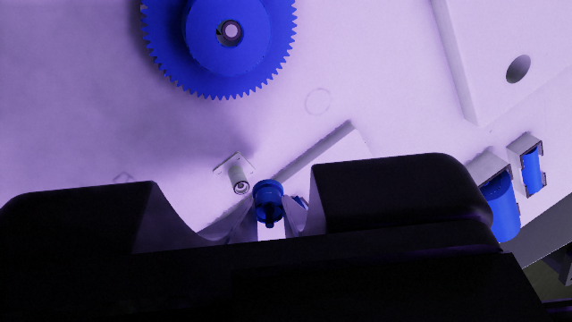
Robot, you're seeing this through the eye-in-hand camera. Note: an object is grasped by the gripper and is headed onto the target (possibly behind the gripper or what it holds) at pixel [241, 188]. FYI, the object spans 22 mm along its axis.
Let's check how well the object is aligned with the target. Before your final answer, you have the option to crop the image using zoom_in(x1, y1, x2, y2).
zoom_in(210, 130, 340, 260)
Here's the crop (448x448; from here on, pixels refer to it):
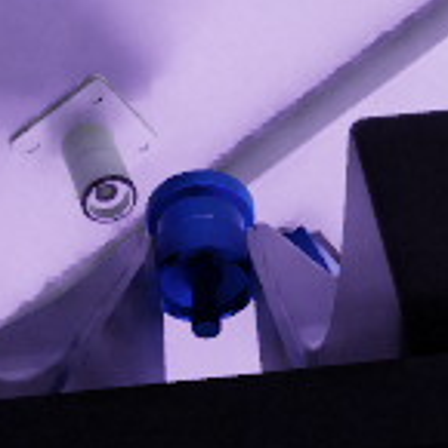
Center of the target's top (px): [109, 201]
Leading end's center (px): [199, 208]
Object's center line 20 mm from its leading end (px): [205, 316]
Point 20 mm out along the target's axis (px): [145, 287]
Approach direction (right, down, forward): [-0.33, -0.51, 0.79]
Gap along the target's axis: 0.0134 m
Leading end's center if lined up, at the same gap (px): [132, 257]
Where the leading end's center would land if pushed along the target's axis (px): [172, 155]
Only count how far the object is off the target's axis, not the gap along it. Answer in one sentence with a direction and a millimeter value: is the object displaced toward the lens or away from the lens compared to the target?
It is displaced 3.0 mm toward the lens.
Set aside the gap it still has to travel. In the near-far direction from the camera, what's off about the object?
It's too near the camera.
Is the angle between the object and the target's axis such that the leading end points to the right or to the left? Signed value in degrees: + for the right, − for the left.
+15
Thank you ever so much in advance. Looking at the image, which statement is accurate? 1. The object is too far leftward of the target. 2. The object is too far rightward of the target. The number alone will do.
2
